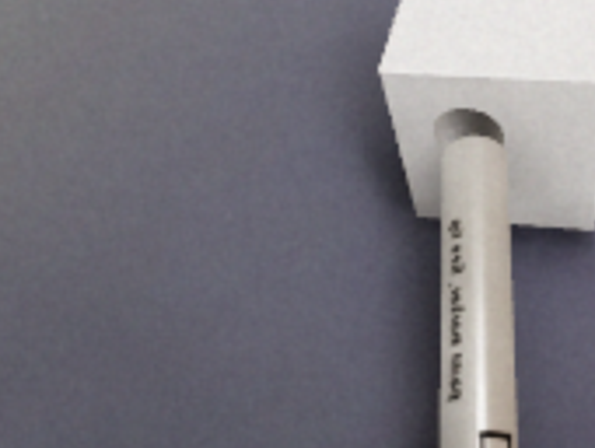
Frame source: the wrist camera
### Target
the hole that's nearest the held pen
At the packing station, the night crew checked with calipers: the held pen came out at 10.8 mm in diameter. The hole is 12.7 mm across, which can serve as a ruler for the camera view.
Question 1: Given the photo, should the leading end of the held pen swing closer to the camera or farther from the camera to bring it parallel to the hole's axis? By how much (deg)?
3.1° farther
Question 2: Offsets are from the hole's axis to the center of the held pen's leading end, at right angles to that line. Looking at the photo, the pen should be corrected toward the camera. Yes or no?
No
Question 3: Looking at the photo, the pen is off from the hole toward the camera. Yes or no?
Yes
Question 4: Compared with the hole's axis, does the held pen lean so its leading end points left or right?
Left
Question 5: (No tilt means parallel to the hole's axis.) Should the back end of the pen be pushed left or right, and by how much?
Left, 10.1°
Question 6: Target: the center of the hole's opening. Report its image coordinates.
(468, 135)
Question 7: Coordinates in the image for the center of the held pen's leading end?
(474, 152)
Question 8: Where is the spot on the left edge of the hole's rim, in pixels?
(432, 127)
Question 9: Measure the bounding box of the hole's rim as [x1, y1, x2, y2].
[432, 108, 504, 159]
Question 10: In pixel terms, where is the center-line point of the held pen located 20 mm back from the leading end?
(476, 257)
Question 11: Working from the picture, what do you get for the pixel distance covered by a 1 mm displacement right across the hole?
5.7
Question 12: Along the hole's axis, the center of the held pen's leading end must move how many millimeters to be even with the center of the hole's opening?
5.5 mm
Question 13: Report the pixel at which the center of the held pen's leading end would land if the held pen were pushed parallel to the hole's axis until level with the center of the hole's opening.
(479, 128)
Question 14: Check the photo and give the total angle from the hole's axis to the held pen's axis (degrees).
10.6
